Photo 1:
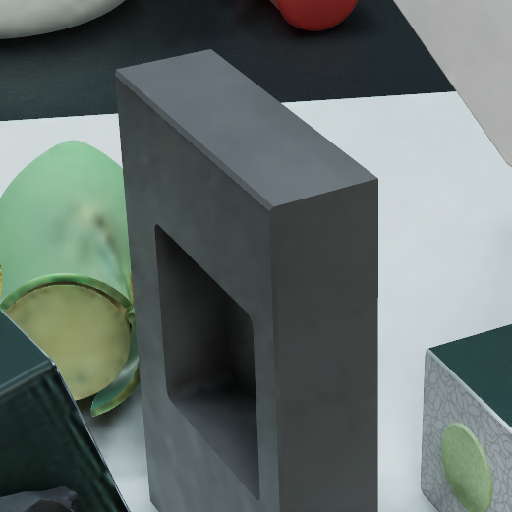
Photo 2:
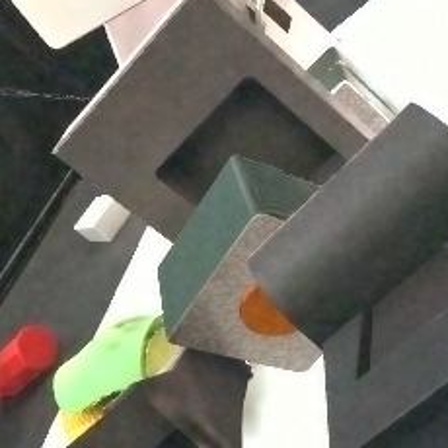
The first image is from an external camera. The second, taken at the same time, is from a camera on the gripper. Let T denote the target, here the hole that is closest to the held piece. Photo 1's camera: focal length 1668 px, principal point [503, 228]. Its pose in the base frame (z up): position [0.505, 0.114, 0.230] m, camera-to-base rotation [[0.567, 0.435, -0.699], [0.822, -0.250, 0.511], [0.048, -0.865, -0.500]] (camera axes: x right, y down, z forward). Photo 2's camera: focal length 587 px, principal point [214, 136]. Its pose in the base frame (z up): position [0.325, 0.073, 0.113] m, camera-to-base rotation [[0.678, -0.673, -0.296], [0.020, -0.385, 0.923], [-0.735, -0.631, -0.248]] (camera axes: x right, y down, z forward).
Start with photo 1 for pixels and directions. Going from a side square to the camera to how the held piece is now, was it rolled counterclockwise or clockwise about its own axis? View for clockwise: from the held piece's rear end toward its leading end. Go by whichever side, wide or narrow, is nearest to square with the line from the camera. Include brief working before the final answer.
Across its leading end, its midline runs from [23, 323] to [111, 492]
Square to the camera, that would run from [14, 318] to [122, 501]
So it's rolled about 26° clockwise
=> Clockwise
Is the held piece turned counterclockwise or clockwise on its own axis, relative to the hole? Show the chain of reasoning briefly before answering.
Across its leading end, its midline runs from [23, 323] to [111, 492]
Matched to the hole, that would run from [31, 331] to [103, 482]
So it's rolled about 12° counterclockwise
=> Counterclockwise
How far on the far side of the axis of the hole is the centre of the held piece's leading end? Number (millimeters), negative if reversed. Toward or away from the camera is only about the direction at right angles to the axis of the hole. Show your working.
Photo 1: leading end at [68, 410], hole at [206, 360]
Photo 2: leading end at [257, 234], hole at [251, 169]
Let g be the gap along the axis, d the offset away from photo 1's camera, and s the offset downward in photo 1
s ≈ 1.0 mm
In photo 1 it looks 24.7 mm out along the axis: 0.94 g + 0.34 d = 24.7
In photo 2 it looks 15.1 mm out along the axis: 0.44 g + 0.88 d + 0.18 s = 15.1
Solving: g = 24.6 mm, d = 4.7 mm
=> 4.7
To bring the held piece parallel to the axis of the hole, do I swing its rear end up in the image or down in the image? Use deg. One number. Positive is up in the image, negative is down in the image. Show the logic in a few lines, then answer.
Leading end at [68, 410]
10 mm back along its center line: [15, 440]
If it were straight, that would be at [11, 428]
The difference has a component of 13.1 px down in the image
At about 5.93 px/mm, that's 13.1 / 5.93 = 2.2 mm
Its rear end leans asin(2.2 / 10) = 13° that way, so its leading end points up in the image
=> 13
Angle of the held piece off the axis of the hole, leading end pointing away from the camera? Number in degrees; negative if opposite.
-8
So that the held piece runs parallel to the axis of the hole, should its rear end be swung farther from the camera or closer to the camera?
Closer
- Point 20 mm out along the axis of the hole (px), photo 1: [99, 394]
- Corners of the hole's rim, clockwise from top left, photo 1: [154, 220], [252, 318], [260, 504], [167, 396]
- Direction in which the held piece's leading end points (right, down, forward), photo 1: [0.79, -0.48, 0.38]
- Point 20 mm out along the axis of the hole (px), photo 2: [255, 206]
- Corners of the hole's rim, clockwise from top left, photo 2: [248, 73], [352, 165], [255, 254], [152, 174]
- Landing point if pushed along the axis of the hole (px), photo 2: [253, 185]
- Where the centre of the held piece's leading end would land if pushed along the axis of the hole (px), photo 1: [199, 368]
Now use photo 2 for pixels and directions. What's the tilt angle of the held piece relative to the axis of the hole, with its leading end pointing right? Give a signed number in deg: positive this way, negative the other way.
-11
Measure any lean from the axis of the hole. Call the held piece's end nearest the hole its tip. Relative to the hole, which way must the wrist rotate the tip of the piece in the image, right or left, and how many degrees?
Right, 11 degrees
